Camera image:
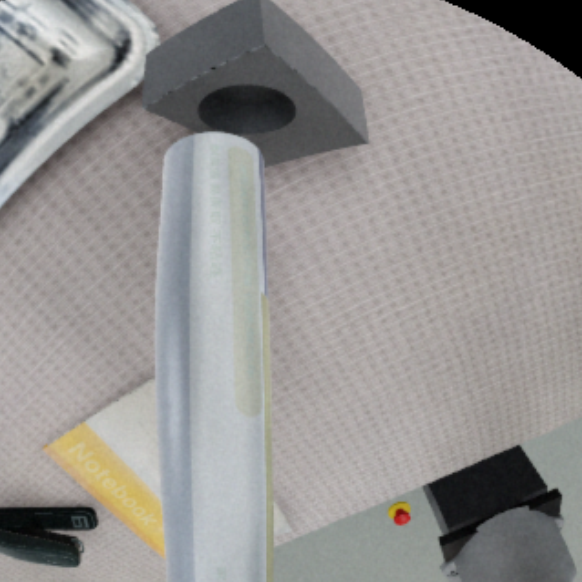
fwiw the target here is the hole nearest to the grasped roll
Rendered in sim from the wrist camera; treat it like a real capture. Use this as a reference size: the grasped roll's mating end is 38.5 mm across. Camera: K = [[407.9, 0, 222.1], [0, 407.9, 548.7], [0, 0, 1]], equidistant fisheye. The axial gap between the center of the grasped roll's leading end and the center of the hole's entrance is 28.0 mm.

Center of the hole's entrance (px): (247, 111)
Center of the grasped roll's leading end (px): (213, 160)
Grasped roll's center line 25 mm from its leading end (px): (213, 204)
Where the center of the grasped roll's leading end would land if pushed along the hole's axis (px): (212, 111)
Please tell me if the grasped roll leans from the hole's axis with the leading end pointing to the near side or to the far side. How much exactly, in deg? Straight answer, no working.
12 deg to the far side
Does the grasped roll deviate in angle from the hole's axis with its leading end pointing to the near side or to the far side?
Far side
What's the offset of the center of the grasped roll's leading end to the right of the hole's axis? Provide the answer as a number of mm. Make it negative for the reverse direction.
-14.0
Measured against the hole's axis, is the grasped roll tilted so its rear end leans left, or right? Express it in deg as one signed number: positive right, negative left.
1
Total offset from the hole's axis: 14.0 mm
